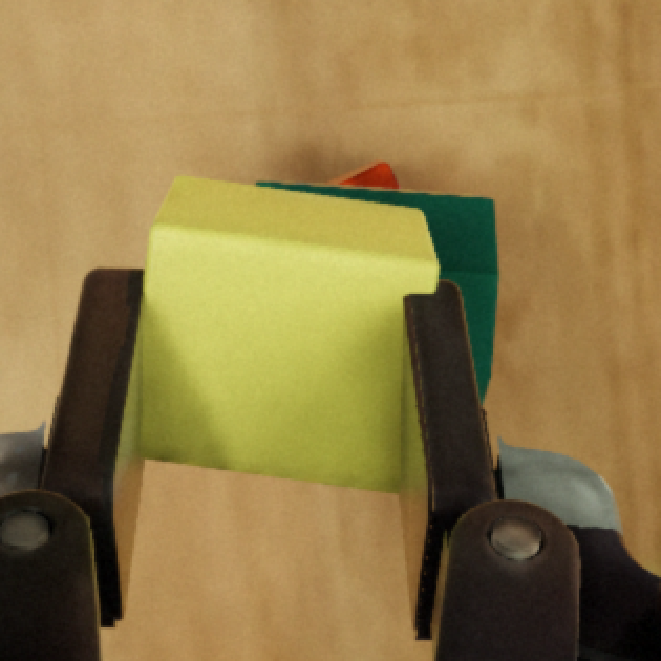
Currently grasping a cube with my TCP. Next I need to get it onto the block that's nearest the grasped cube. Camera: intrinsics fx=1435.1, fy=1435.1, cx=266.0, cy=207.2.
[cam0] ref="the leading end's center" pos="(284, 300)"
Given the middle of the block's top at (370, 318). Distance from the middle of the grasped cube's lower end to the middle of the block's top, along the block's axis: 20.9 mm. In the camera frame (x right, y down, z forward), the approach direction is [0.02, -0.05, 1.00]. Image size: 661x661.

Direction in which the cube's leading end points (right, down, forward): [0.01, -0.08, 1.00]
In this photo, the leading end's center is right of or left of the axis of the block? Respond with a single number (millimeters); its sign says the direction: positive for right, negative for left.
-12.9
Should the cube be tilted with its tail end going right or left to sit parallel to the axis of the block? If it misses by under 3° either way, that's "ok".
ok
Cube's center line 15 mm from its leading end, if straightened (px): (283, 313)
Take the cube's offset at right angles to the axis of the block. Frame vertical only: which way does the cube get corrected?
Toward the bottom
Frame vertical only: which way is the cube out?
Toward the top
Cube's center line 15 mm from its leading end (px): (283, 317)
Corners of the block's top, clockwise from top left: (249, 252), (501, 272), (491, 384), (240, 363)
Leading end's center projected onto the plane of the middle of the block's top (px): (285, 285)
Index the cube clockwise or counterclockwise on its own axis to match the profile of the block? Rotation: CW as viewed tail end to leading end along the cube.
Counterclockwise
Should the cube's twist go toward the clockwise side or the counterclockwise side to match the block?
counterclockwise
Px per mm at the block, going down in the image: 6.6
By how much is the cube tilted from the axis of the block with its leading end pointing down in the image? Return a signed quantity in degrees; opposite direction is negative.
-2
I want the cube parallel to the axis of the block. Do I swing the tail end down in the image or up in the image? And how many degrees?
2° up
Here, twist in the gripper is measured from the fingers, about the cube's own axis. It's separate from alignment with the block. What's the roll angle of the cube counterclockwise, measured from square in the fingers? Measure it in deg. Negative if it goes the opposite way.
-7
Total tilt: 2°
